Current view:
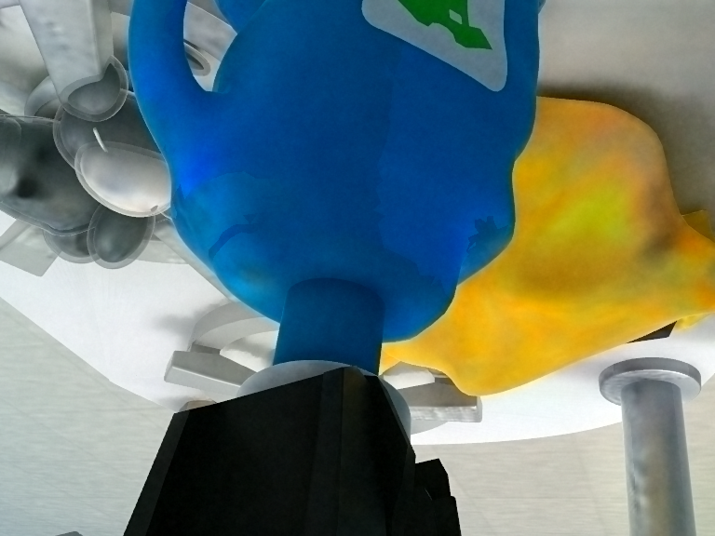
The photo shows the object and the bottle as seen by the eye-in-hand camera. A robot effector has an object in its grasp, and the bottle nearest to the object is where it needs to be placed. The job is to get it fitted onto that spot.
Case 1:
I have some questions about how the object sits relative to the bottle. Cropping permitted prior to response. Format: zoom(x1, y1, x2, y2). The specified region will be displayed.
zoom(180, 226, 490, 536)
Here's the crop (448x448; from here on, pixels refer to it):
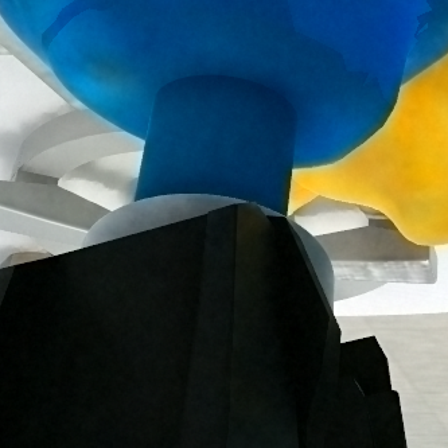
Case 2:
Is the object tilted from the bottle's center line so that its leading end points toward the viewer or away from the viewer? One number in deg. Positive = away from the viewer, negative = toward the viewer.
11
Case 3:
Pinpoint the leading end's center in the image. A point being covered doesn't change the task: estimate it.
[206, 268]
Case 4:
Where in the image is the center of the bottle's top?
[209, 219]
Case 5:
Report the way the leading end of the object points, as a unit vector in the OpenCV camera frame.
[0.07, -0.72, 0.69]
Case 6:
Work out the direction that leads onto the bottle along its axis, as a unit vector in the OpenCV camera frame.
[0.11, -0.84, 0.53]
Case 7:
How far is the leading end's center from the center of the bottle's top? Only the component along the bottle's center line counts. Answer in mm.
5.2 mm
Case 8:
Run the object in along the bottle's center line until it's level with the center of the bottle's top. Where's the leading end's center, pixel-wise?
[213, 220]
